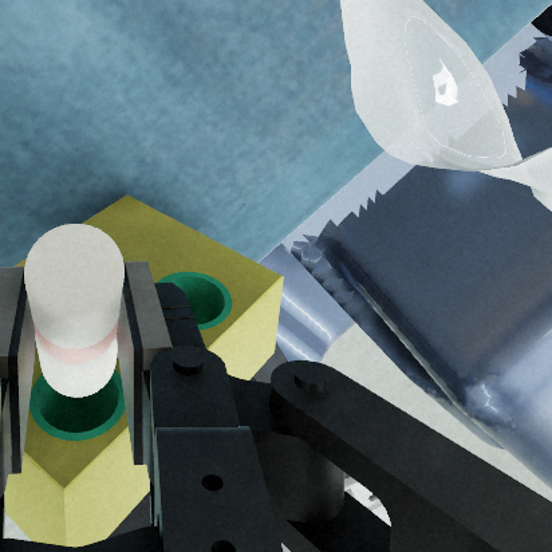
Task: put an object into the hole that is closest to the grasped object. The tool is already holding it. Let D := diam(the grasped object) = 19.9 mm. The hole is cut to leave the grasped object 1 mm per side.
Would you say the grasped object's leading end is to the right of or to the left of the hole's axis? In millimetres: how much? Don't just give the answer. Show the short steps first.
Leading end at [78, 357], hole at [78, 396]
Gap along the axis ≈ 14.2 mm
Pushed straight in, it lands at [80, 396]
Its miss has a component of 1.6 px right
Scale that way ≈ 3.69 px/mm
Offset = 1.6 / 3.69 = 0.4 mm
=> right, 0.4 mm
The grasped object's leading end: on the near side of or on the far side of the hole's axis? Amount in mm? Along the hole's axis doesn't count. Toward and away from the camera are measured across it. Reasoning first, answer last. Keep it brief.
Leading end at [78, 357], hole at [78, 396]
Gap along the axis ≈ 14.2 mm
Pushed straight in, it lands at [80, 396]
Its miss has a component of 0.5 px to the far side
Scale that way ≈ 3.08 px/mm
Offset = 0.5 / 3.08 = 0.2 mm
=> far side, 0.2 mm
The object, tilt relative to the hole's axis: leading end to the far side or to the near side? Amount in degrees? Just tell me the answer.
far side, 27°
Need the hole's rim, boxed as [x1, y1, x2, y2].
[37, 364, 118, 432]
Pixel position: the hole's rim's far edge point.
[77, 364]
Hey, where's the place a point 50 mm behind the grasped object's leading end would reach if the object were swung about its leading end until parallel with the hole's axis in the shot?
[72, 200]
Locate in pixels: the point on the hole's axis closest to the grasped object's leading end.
[77, 358]
